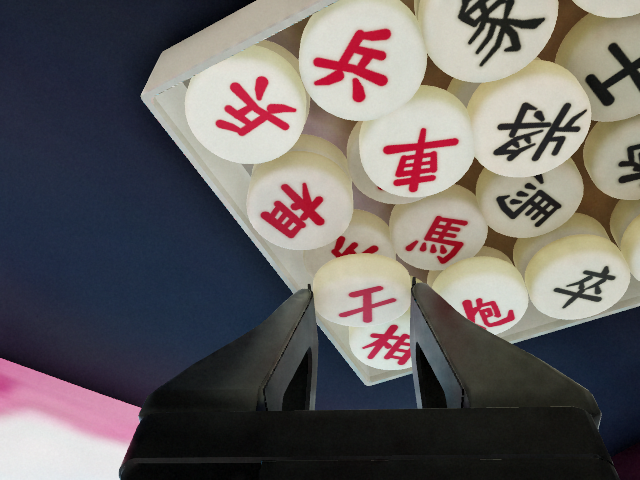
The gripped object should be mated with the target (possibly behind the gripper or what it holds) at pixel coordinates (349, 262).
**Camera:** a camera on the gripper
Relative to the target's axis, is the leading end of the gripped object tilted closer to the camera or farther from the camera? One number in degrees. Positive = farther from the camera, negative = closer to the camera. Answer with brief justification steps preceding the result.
If it were straight, the gripped object would be seen about 44° from end-on
It's seen about 58° from end-on
Its tail end leans 58 - 44 = 14° farther from the camera, so its leading end points closer to the camera
Answer: -14
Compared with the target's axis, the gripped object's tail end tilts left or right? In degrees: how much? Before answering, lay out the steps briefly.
Leading end at (361, 277)
10 mm back along its center line: (362, 309)
If it were straight, that would be at (362, 303)
The difference has a component of 0.0 px right
At about 3.79 px/mm, that's 0.0 / 3.79 = 0.0 mm
Its tail end leans asin(0.0 / 10) = 0° that way
Answer: 0°
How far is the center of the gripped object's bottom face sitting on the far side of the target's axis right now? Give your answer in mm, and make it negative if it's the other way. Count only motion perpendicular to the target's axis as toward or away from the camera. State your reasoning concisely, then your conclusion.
Leading end at (361, 277), target at (349, 262)
Gap along the axis ≈ 6.4 mm
Pushed straight on, it lands at (360, 261)
Its miss has a component of 0.5 px closer to the camera
Scale that way ≈ 2.59 px/mm
Offset = 0.5 / 2.59 = 0.2 mm
Answer: -0.2
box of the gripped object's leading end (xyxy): [313, 250, 408, 301]
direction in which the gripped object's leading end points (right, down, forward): [0.00, -0.81, 0.58]
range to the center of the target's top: 17.5 cm
